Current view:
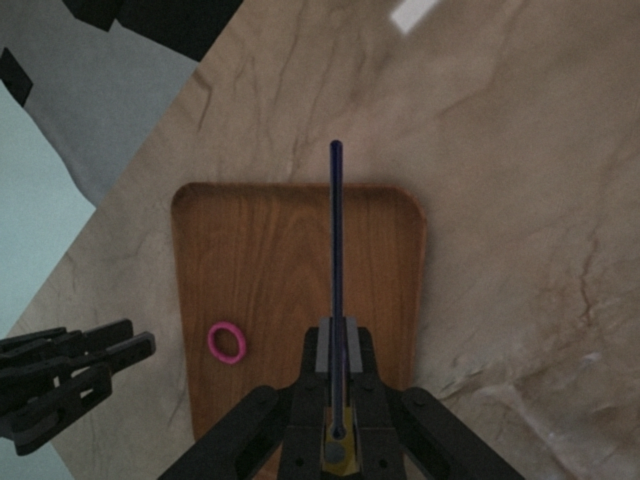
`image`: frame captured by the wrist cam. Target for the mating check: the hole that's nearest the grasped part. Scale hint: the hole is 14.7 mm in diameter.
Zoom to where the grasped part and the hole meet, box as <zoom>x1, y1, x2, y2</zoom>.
<zoom>270, 350, 400, 480</zoom>
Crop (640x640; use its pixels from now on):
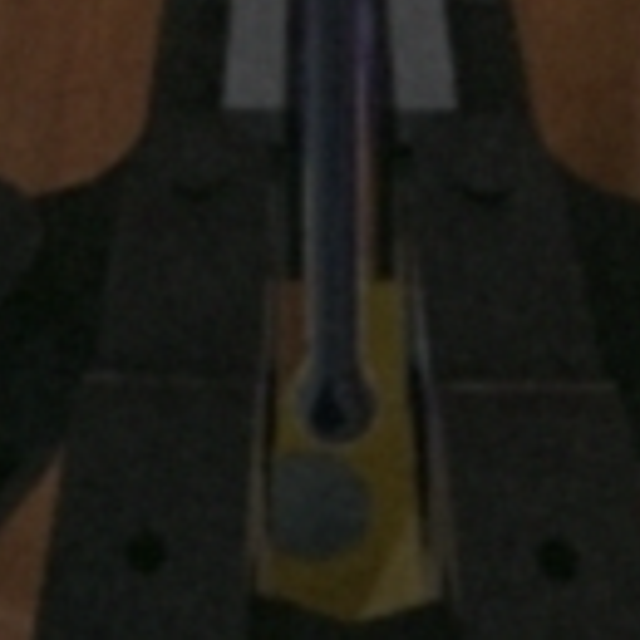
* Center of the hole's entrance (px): [310, 504]
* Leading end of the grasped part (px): [336, 429]
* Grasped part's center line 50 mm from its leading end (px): [333, 42]
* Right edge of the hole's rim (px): [368, 509]
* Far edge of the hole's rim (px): [312, 454]
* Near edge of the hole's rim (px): [308, 557]
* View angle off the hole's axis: 43°
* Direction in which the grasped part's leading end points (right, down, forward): [0.02, 0.98, 0.21]
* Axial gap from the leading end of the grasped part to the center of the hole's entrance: 25.5 mm
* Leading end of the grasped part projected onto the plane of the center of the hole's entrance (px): [329, 607]
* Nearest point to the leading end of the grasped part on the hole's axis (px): [316, 335]
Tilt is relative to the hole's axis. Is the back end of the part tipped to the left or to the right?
left
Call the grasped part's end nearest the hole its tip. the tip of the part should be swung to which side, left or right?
left
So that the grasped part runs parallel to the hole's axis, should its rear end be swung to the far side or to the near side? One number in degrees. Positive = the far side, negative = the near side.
0
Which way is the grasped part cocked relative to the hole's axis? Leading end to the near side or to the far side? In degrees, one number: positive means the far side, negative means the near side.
0
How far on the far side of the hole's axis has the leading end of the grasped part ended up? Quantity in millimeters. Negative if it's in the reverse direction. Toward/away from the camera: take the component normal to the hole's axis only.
-13.5
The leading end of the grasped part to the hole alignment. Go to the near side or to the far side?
Far side
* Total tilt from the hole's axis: 2°
